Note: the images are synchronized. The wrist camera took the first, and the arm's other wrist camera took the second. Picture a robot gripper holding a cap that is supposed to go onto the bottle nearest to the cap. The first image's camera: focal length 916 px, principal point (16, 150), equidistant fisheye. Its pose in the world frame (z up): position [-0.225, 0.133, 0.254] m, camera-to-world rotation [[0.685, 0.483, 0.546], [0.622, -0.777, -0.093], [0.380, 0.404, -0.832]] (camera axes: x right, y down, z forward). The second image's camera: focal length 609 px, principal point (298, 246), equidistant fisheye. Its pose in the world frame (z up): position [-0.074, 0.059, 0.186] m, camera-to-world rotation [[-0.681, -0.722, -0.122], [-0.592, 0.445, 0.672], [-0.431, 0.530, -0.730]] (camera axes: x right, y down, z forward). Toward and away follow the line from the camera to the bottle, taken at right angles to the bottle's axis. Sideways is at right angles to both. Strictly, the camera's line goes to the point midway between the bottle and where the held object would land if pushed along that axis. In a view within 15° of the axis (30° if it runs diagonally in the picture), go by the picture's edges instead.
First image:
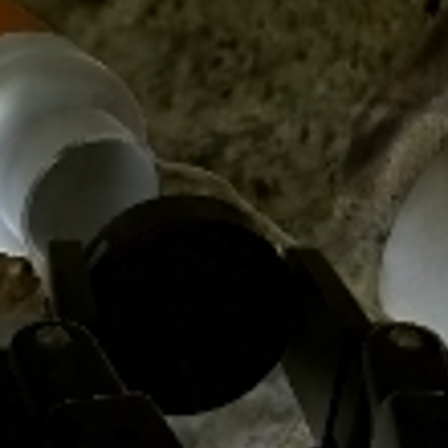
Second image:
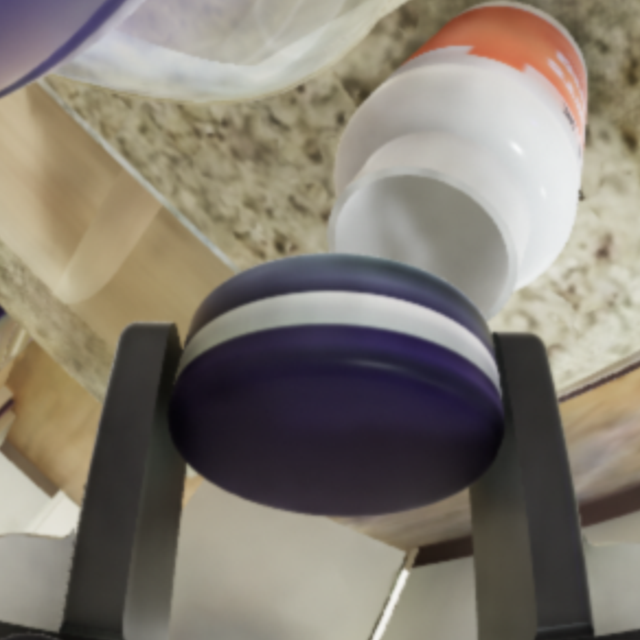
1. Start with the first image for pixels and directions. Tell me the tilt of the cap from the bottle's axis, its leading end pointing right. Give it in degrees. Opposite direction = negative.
10
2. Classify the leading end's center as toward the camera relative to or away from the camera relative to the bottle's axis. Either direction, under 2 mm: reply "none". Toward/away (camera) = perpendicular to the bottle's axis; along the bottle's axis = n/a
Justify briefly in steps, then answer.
The first image: leading end at (175, 290), bottle at (95, 206)
The second image: leading end at (339, 359), bottle at (418, 257)
Let g be the gap along the axis, d the offset away from the first image's camera, and s the offset to the right in the first image
s ≈ -0.4 mm
In the first image it looks 22.1 mm out along the axis: 0.64 g + 0.77 d = 22.1
In the second image it looks 16.6 mm out along the axis: 0.61 g - 0.44 d + 0.66 s = 16.6
Solving: g = 30.2 mm, d = 3.6 mm
So: away
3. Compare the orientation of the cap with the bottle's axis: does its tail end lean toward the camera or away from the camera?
toward
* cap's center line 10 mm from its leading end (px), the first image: (185, 314)
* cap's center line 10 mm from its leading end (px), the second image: (336, 425)
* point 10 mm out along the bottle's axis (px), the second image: (400, 291)
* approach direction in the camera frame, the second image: [0.43, -0.53, 0.73]
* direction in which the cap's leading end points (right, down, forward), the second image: [0.09, -0.68, 0.72]
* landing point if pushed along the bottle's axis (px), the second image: (408, 239)
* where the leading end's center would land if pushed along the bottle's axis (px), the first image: (103, 216)
